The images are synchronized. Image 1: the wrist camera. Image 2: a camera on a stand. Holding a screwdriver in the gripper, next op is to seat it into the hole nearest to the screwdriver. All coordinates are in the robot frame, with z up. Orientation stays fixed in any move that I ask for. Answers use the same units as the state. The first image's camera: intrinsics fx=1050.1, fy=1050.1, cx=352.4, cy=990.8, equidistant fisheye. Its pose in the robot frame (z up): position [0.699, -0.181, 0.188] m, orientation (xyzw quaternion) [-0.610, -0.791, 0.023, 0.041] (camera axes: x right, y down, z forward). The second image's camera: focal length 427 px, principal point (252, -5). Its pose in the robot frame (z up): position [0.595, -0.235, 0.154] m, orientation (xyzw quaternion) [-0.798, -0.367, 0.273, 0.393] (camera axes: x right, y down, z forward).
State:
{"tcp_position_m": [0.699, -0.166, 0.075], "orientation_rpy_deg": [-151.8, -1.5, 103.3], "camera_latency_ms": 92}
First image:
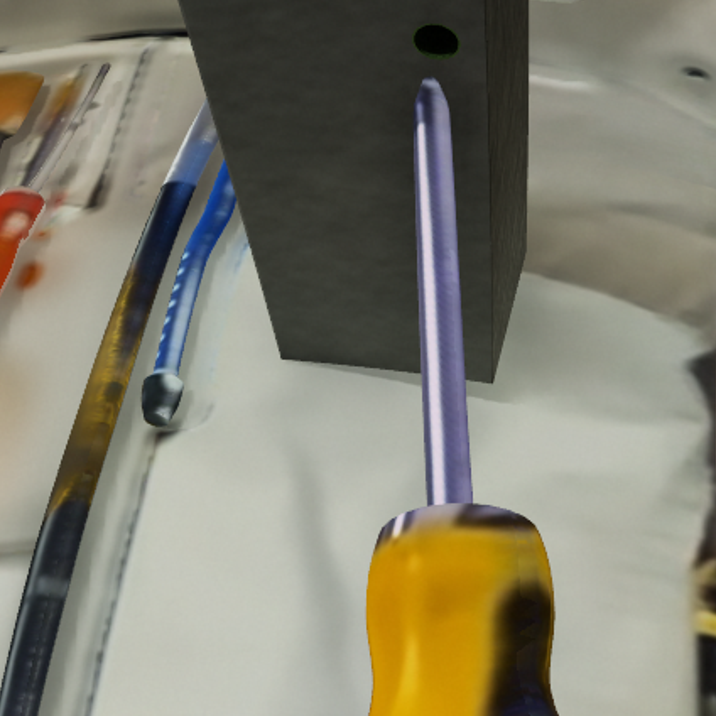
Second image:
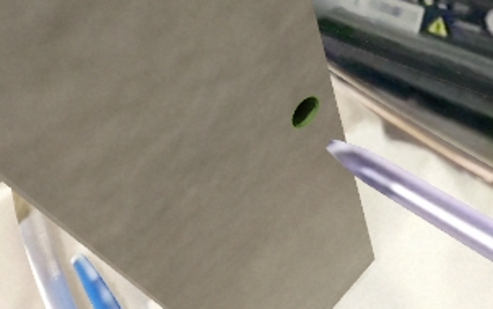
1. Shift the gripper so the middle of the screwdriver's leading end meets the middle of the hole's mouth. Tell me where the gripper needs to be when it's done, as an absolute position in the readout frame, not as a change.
[0.694, -0.167, 0.080]
